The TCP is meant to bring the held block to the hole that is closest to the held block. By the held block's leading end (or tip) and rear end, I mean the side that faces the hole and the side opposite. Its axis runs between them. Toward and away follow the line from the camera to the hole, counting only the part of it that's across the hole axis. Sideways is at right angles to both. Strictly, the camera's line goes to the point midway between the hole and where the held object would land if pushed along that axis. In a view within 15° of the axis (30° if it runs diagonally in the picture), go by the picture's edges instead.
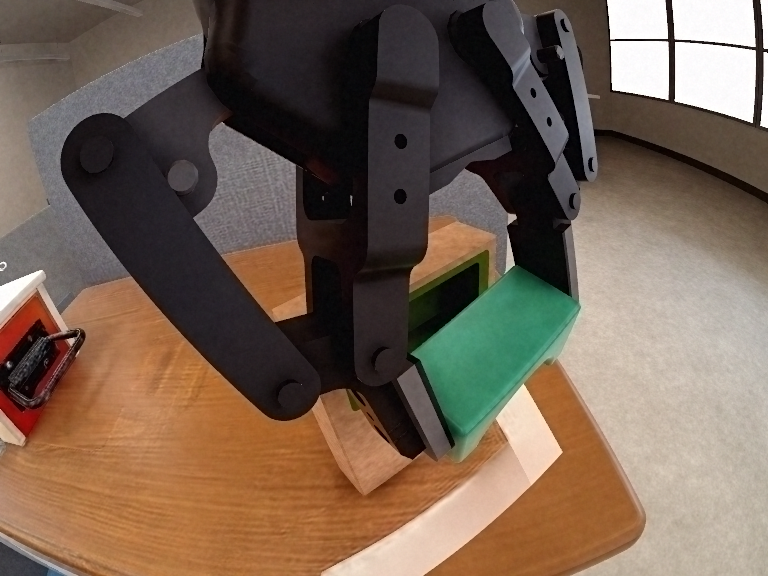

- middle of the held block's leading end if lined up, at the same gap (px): (454, 346)
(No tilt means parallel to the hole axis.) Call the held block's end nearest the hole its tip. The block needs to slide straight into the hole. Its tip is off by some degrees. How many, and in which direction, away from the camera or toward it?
9 degrees, toward the camera.
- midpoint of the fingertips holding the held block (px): (497, 366)
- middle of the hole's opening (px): (425, 328)
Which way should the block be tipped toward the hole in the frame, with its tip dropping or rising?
dropping
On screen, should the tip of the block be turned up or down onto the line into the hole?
down
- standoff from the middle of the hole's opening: 14.8 mm
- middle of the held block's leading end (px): (459, 336)
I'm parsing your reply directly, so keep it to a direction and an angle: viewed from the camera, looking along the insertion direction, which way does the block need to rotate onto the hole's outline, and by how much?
clockwise 9°
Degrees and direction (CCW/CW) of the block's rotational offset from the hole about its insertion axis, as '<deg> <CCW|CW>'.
9 CCW
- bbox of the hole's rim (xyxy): [349, 260, 479, 398]
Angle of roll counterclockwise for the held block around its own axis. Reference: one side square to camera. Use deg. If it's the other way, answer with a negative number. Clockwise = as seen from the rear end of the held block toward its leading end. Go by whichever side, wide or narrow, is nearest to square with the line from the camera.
-29
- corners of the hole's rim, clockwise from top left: (349, 335), (479, 260), (477, 322), (366, 398)
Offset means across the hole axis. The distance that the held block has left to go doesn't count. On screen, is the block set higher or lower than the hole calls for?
higher
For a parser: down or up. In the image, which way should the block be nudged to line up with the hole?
down
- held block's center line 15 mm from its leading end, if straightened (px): (492, 356)
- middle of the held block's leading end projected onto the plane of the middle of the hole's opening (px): (429, 318)
